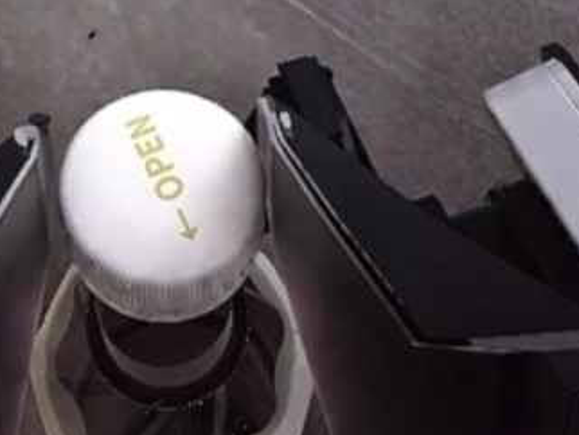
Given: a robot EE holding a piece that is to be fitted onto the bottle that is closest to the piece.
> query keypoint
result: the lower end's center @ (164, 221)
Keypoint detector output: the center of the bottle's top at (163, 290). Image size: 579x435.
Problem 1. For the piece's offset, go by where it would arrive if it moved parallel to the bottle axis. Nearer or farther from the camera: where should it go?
nearer
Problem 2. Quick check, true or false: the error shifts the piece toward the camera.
False
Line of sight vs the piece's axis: 23°
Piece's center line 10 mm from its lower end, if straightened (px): (161, 193)
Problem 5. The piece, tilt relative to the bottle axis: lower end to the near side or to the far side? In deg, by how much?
0°
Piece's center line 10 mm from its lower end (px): (162, 192)
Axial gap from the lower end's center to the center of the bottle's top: 25.0 mm
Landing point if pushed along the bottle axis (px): (171, 278)
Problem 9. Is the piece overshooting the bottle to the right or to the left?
right
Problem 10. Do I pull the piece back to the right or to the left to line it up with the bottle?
left
